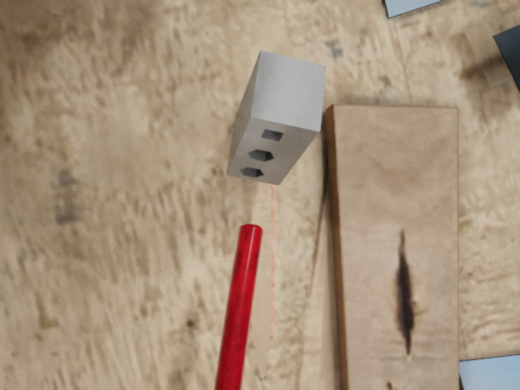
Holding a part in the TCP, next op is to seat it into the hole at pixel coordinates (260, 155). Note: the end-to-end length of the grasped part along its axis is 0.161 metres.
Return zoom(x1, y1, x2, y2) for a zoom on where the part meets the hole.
zoom(130, 90, 390, 350)
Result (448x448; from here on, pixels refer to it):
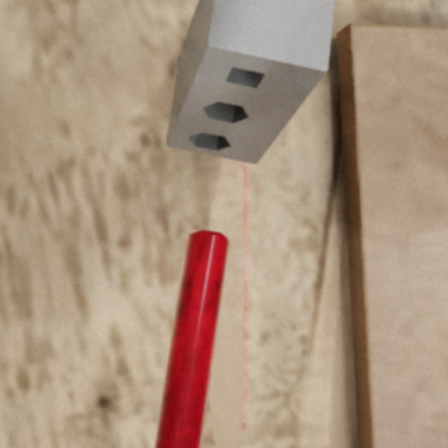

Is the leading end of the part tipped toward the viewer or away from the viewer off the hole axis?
toward

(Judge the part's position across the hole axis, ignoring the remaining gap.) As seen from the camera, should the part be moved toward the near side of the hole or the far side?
far

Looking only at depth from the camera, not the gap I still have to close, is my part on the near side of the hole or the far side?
It's on the near side.

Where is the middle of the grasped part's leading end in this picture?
(208, 233)

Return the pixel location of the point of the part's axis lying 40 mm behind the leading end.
(181, 418)

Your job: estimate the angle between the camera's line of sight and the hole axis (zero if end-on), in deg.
65°

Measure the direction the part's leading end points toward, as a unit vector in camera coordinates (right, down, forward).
[0.14, -0.96, 0.24]

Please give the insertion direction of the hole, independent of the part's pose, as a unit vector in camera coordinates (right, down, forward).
[0.12, -0.93, 0.34]

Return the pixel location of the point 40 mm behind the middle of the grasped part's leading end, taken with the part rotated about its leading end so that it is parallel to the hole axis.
(183, 418)

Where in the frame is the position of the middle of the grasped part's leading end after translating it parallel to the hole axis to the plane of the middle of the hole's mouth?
(227, 96)
